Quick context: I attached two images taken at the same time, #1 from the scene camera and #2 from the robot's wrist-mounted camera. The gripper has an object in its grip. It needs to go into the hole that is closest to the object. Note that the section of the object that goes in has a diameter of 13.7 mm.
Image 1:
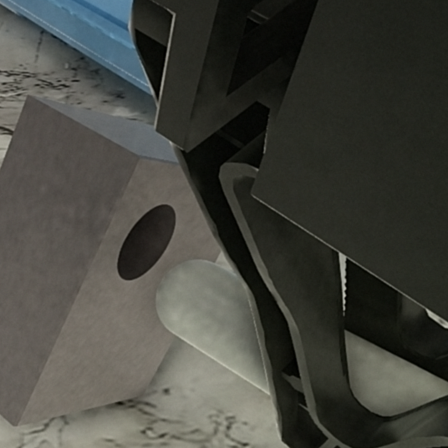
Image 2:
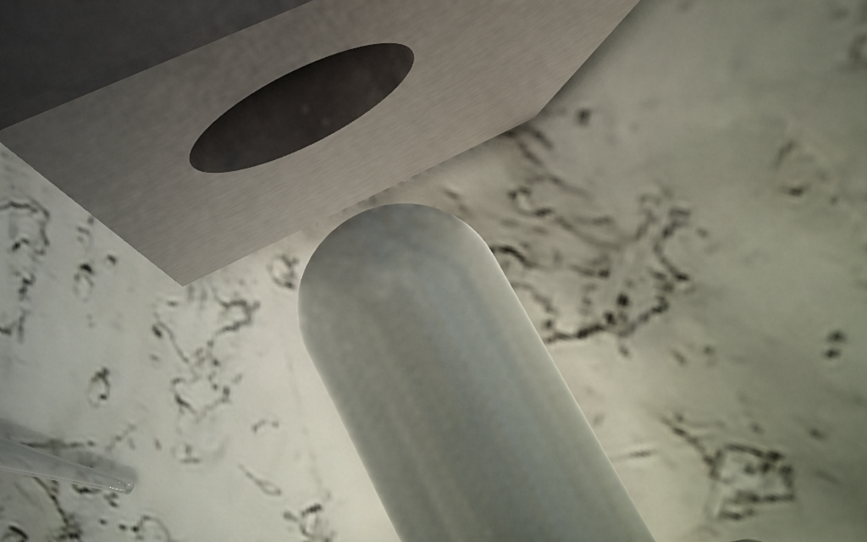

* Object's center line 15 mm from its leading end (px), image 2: [463, 421]
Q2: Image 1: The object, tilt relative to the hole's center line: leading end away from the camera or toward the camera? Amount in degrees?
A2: 1° away
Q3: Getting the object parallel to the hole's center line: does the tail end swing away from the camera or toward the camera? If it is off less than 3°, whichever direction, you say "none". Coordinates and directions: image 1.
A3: none
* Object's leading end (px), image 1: [165, 282]
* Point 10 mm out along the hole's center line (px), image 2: [380, 257]
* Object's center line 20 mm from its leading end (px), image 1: [262, 338]
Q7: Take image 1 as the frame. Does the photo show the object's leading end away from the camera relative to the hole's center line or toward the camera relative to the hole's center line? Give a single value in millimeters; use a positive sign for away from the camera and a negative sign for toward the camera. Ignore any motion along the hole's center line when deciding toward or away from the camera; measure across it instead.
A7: 1.6
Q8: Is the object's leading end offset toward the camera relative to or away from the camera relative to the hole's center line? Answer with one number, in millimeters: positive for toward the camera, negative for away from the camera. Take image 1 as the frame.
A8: -1.6
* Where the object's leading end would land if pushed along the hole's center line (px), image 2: [310, 130]
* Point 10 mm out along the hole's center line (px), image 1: [191, 271]
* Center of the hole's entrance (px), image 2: [305, 112]
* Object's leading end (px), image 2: [355, 217]
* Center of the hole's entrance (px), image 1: [147, 243]
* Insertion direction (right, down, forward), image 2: [-0.46, -0.88, 0.04]
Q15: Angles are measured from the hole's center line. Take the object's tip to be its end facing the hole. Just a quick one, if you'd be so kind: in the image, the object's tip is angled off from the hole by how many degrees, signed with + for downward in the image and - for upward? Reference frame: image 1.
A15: +3°
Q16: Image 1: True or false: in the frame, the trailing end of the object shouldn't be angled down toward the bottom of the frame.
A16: False
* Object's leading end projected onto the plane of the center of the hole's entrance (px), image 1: [137, 264]
